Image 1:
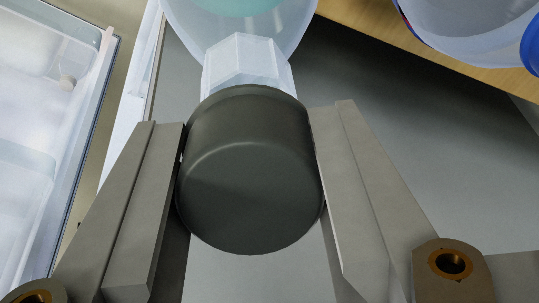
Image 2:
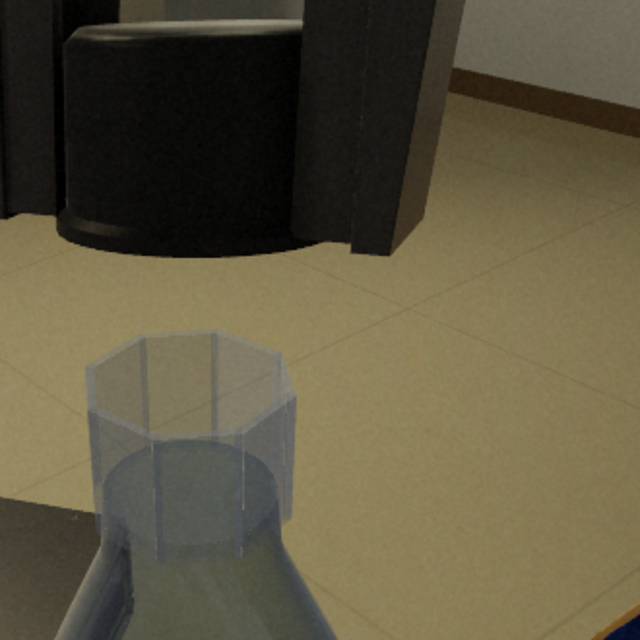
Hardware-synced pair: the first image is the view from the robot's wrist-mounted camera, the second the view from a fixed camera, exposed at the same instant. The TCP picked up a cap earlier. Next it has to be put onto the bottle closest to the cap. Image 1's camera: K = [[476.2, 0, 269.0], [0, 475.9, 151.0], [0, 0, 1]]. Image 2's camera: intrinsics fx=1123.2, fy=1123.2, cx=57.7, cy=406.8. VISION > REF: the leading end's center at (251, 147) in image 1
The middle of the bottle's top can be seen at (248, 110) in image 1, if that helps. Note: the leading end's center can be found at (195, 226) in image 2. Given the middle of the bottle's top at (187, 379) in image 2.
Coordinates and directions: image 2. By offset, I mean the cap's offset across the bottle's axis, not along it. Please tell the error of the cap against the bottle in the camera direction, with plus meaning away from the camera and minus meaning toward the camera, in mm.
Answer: +4 mm
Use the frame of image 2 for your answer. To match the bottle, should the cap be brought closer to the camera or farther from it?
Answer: Closer
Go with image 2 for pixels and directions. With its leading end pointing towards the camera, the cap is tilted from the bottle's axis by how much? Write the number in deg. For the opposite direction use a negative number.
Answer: +12
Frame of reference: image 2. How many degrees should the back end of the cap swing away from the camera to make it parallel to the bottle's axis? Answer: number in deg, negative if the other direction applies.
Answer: -12
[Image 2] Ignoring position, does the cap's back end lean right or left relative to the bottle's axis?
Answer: right
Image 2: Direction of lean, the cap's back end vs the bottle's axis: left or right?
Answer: right
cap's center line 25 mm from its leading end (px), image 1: (249, 202)
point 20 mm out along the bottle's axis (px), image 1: (251, 153)
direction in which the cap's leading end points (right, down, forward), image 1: [-0.02, -0.51, 0.86]
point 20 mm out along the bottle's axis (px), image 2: (183, 252)
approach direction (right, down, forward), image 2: [0.09, 0.84, 0.53]
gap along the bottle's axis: 22 mm
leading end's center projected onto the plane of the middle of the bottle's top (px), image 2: (198, 365)
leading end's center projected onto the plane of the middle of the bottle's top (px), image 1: (247, 99)
